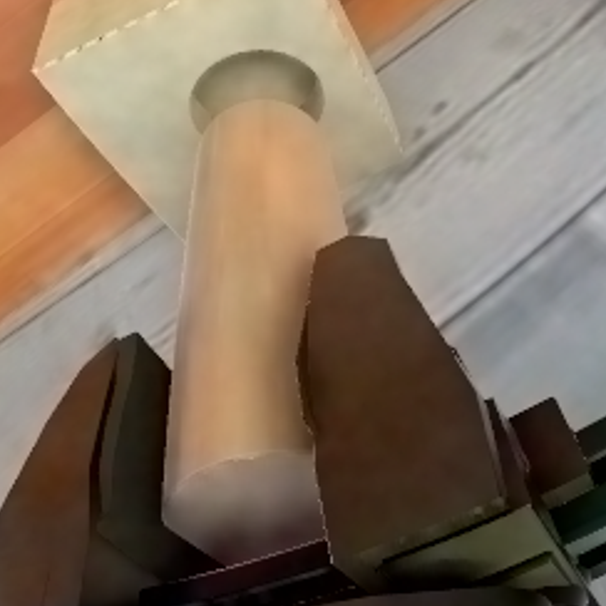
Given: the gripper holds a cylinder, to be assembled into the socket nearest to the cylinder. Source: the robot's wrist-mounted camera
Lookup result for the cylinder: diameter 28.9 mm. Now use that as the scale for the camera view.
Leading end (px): (263,159)
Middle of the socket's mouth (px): (257,105)
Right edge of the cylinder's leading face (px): (328,152)
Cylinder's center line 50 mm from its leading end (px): (271,309)
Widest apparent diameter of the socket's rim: 136 px
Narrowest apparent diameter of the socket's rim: 104 px
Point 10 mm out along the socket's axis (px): (260,134)
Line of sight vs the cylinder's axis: 28 deg
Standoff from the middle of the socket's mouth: 14.4 mm
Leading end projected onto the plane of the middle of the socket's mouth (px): (257,116)
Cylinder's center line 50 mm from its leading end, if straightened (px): (292,360)
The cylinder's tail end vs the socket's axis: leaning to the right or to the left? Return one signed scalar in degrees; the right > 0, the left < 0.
-2
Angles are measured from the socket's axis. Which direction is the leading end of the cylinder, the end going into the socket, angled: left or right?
right
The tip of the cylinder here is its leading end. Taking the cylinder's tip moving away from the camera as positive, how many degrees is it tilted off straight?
16°
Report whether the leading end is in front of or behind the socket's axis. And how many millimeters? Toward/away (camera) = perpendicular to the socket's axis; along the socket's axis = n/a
Behind, 3.4 mm
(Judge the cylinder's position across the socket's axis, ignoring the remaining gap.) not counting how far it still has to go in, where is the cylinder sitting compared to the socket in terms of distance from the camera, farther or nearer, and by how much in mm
farther, 3.4 mm
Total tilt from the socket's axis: 16 deg
